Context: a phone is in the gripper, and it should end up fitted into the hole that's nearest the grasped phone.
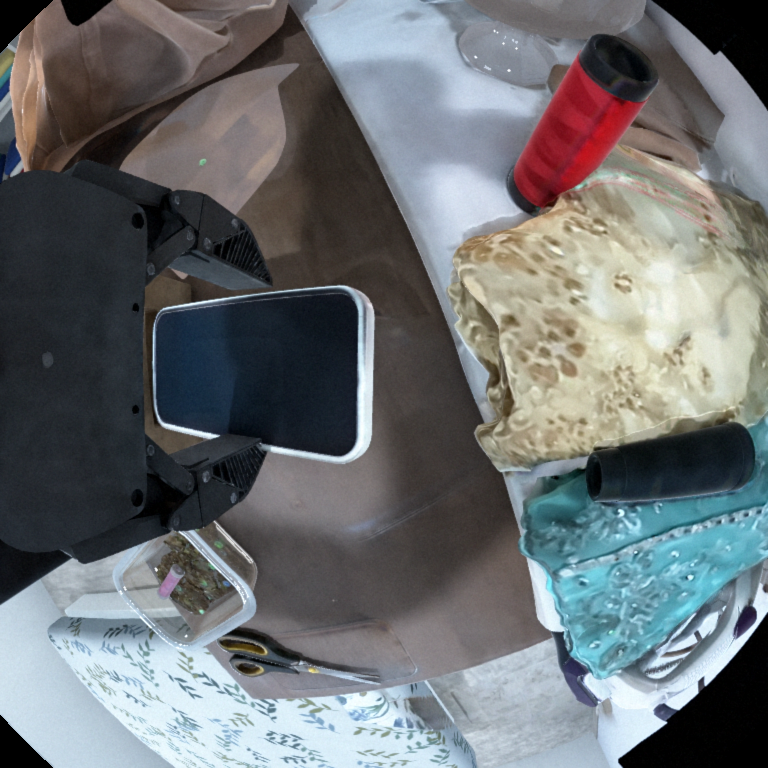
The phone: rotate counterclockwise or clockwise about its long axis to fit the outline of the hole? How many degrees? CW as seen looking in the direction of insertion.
counterclockwise, 1°
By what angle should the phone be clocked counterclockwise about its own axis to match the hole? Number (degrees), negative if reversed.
1
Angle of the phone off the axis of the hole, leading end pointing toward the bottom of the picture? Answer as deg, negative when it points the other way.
-5
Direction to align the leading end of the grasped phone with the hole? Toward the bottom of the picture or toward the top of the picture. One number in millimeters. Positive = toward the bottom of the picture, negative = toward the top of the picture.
-1
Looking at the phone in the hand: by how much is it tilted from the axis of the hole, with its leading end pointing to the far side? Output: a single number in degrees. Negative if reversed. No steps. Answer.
18
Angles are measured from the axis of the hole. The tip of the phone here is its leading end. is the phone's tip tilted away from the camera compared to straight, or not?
yes
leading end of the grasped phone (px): (158, 367)
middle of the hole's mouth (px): (154, 367)
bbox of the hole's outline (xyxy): [145, 307, 167, 428]
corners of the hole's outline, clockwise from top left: (145, 307), (157, 309), (167, 424), (154, 428)
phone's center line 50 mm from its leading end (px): (201, 369)
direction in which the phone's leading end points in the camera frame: [-0.94, -0.05, 0.34]
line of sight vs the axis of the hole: 50°
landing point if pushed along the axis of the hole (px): (154, 368)
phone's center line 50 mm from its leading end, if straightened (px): (216, 360)
